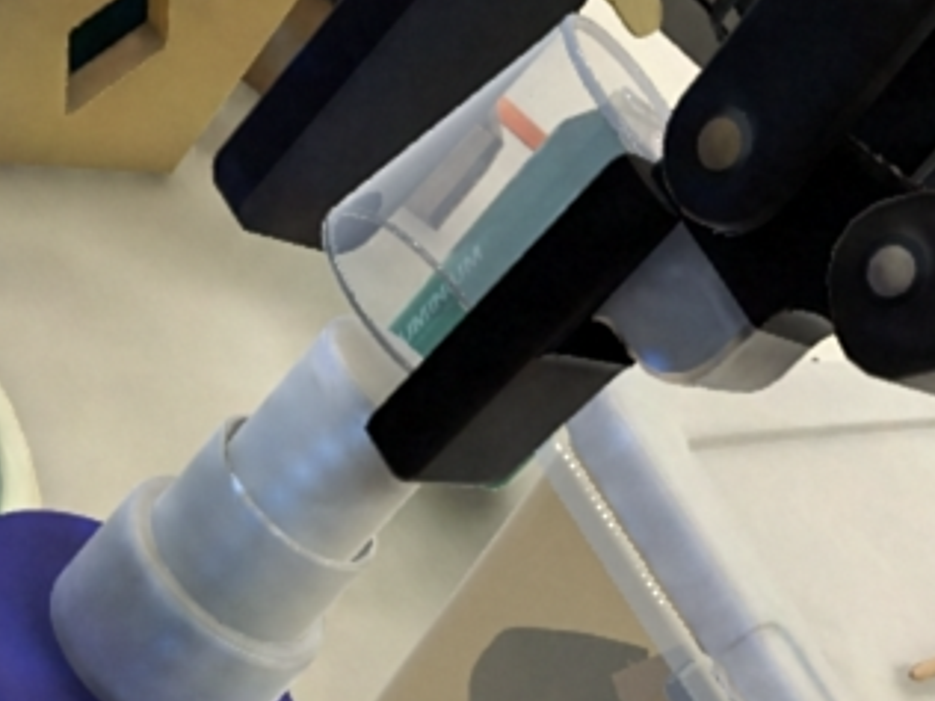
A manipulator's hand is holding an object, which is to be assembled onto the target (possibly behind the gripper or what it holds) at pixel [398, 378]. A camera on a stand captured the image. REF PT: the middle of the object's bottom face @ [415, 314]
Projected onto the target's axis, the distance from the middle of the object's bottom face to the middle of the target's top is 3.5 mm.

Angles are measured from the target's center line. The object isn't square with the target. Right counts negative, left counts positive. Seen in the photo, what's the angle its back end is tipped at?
-3.8°
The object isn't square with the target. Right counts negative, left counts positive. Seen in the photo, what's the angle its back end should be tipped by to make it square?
3.8°
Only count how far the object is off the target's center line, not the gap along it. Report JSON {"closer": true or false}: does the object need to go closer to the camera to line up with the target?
{"closer": true}
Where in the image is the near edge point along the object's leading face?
[382, 351]
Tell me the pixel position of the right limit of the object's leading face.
[498, 411]
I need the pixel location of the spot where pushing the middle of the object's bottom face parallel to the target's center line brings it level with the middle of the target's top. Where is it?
[395, 338]
